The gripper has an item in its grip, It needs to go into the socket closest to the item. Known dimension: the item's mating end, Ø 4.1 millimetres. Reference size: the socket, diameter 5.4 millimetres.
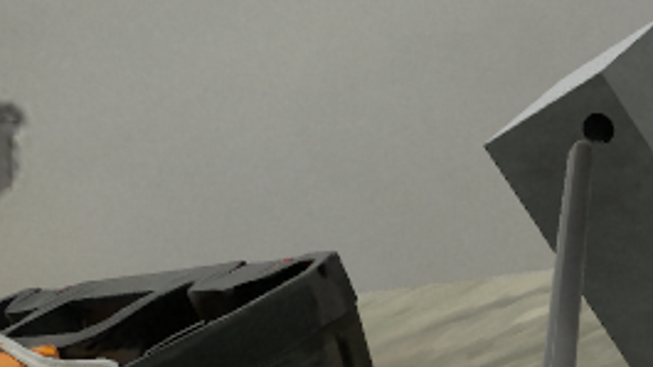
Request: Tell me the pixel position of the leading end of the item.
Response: [582, 143]
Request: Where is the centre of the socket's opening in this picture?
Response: [598, 129]
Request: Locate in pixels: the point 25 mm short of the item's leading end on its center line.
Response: [576, 194]
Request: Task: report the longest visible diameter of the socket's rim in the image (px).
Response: 33
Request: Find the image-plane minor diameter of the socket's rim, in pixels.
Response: 30
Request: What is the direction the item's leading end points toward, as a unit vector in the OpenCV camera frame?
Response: [0.06, -0.38, 0.92]
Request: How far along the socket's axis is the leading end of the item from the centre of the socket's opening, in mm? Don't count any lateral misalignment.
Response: 9.4 mm
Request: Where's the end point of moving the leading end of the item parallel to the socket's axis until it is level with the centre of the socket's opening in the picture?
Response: [597, 129]
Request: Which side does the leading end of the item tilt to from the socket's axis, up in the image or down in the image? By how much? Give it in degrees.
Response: 1.8 degrees up
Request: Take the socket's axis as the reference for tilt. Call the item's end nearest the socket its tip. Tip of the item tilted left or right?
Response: Left
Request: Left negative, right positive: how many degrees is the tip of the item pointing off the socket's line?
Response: -14.0°
